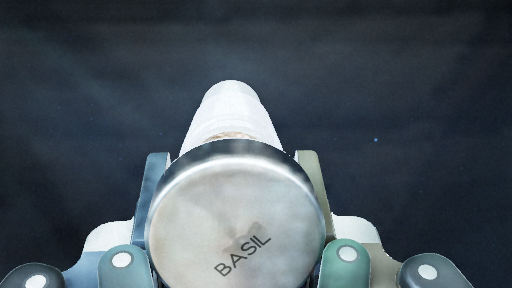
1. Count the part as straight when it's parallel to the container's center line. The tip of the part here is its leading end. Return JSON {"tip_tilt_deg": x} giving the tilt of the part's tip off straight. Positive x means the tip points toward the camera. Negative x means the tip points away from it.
{"tip_tilt_deg": 9.0}
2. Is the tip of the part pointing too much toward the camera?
Yes
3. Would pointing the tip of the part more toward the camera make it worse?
Yes
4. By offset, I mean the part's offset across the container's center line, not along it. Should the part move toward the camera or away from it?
away
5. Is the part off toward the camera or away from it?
toward
